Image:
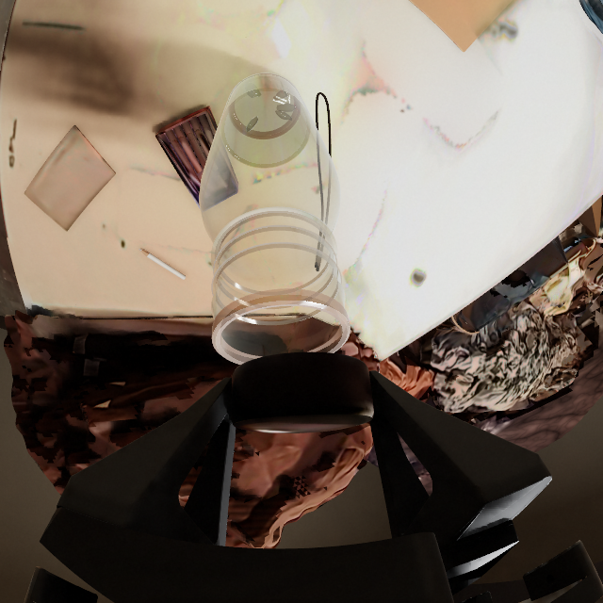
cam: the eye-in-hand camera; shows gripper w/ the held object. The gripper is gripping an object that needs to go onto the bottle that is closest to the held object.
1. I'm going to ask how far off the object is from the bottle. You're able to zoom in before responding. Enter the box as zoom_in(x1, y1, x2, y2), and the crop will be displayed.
zoom_in(130, 270, 360, 500)
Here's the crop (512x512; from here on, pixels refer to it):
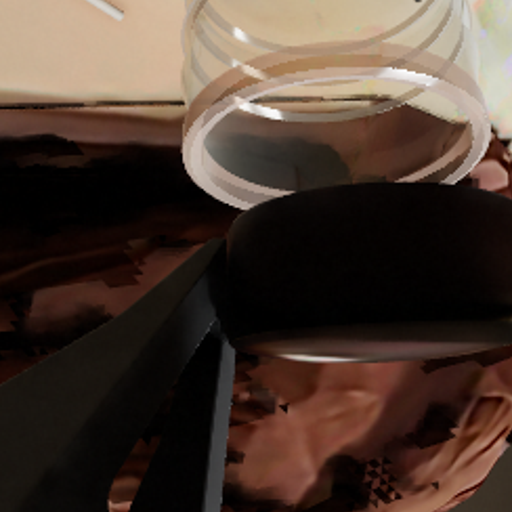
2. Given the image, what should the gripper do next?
Tilt the object's rear end 4° to the right and 4° toward the viewer, pivoting on its leading end. Shift the object 5.3 mm to the left and 23.3 mm toward the viewer. Then guide it straight on.
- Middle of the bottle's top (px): (338, 161)
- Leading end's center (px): (379, 235)
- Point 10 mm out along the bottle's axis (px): (344, 223)
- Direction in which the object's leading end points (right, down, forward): [-0.05, -0.85, 0.52]
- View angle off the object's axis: 73°
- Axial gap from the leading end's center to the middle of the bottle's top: 3.6 mm
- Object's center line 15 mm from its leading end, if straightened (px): (390, 316)
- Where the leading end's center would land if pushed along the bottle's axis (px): (377, 217)
